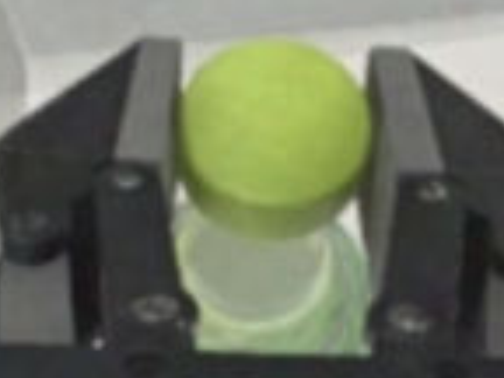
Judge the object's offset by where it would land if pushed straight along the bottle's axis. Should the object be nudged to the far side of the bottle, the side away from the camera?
No
